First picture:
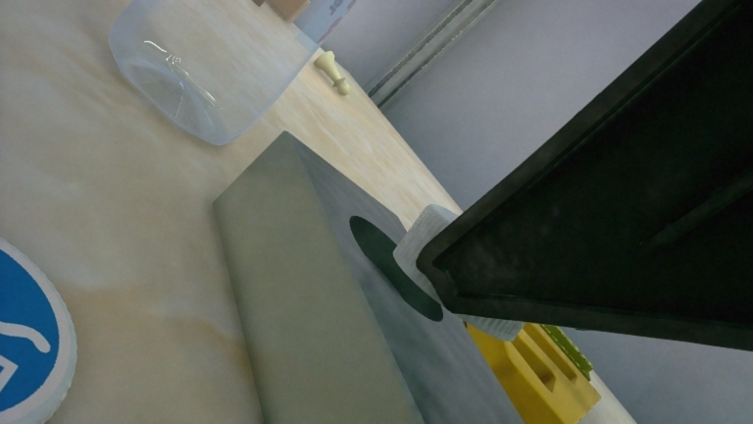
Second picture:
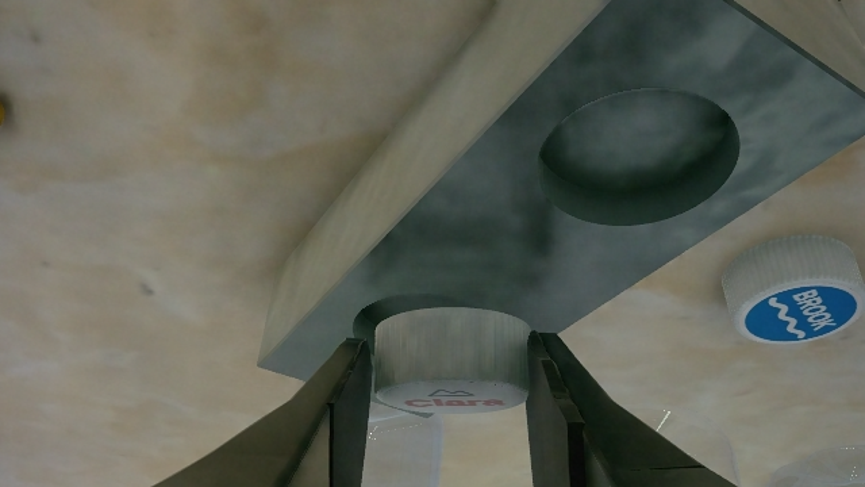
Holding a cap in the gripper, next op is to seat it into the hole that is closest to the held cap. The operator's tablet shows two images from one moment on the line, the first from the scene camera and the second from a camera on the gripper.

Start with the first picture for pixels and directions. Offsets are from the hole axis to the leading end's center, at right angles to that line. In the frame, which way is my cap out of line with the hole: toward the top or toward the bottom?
bottom
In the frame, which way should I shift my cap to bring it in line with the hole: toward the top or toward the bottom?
top
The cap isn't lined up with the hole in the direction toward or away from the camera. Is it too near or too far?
Too near
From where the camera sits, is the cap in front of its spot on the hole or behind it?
in front
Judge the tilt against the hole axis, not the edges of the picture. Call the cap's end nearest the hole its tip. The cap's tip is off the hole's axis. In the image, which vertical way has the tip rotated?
Down
